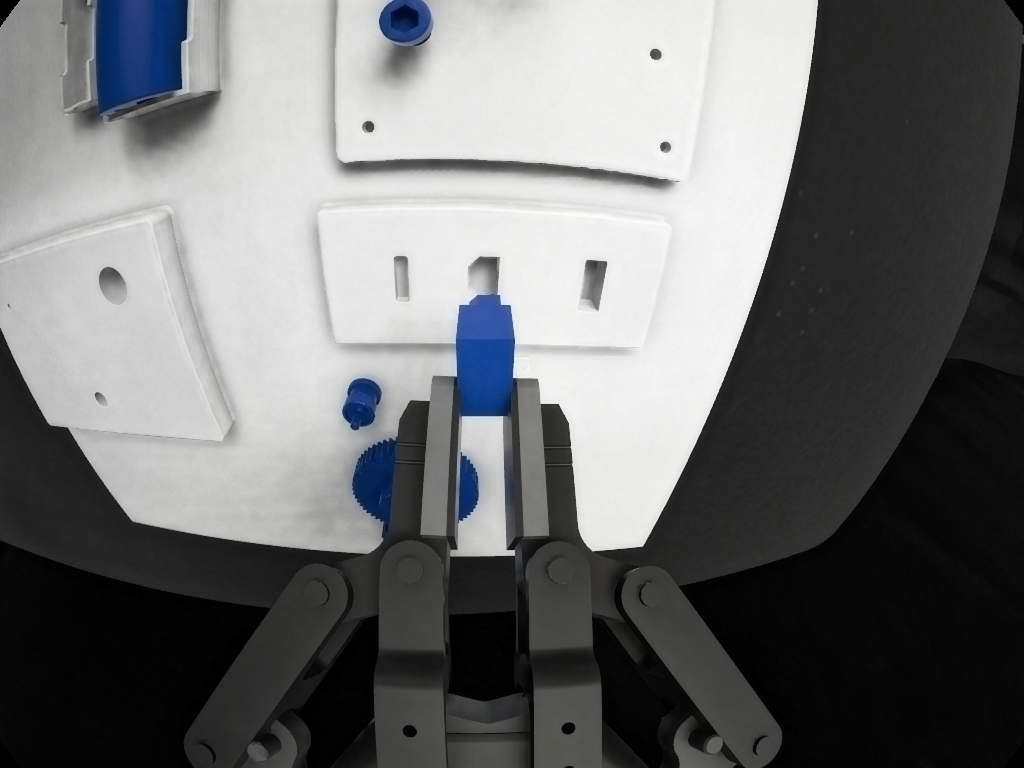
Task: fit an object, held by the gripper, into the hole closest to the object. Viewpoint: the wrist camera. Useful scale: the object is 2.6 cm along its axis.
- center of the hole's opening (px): (482, 283)
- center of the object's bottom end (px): (484, 322)
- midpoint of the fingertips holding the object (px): (484, 420)
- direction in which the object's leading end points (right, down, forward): [-0.06, -0.60, 0.80]

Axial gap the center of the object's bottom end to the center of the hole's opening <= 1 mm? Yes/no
no
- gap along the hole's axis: 30.1 mm
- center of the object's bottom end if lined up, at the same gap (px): (485, 327)
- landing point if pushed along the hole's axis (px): (482, 278)

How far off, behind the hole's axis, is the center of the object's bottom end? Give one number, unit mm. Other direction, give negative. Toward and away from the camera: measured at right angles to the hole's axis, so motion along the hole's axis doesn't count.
-1.6

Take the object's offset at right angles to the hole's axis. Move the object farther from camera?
Yes
